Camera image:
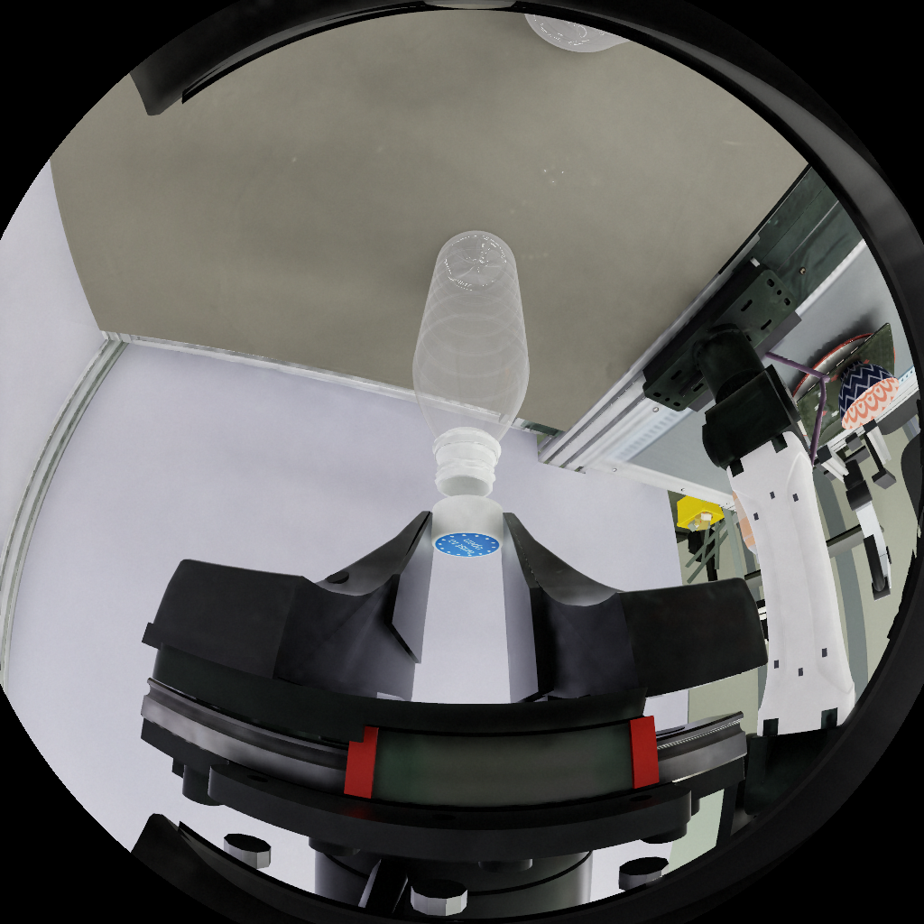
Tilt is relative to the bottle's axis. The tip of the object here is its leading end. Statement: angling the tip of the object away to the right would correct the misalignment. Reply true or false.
true
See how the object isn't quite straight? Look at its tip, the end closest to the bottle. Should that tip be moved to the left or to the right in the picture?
Right
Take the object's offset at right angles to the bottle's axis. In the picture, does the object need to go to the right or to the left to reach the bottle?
It needs to go to the left.
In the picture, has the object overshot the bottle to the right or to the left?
It has overshot to the right.
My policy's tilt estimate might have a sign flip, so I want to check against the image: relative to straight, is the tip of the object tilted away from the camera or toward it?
The tip is tilted away from the camera.
